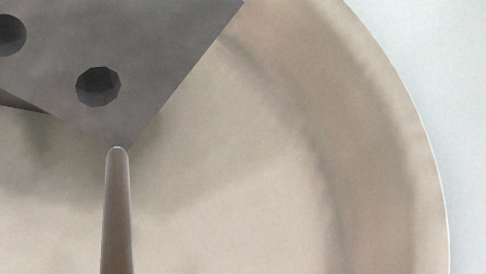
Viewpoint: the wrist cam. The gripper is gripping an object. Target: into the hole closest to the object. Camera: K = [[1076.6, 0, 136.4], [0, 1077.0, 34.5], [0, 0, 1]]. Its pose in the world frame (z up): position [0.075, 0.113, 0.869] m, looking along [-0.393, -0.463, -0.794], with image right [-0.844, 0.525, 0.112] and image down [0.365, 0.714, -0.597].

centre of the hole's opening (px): [97, 86]
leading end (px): [117, 154]
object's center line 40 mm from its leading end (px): [117, 255]
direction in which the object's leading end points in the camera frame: [-0.02, -0.28, 0.96]
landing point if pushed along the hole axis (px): [100, 94]
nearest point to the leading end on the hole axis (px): [114, 146]

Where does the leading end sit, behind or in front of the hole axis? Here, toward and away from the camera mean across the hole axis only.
behind

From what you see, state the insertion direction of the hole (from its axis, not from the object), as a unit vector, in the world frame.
[-0.37, -0.82, -0.44]

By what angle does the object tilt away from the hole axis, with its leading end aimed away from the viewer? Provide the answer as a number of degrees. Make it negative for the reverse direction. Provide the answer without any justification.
13.1

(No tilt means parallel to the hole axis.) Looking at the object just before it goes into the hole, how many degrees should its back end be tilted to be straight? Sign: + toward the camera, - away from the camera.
-13.1°

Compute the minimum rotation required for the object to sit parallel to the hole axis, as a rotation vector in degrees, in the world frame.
[-12, 1, 8]

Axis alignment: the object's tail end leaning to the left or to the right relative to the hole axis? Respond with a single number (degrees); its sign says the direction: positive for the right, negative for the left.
-5.9

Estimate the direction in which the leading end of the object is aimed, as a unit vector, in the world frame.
[-0.46, -0.65, -0.60]
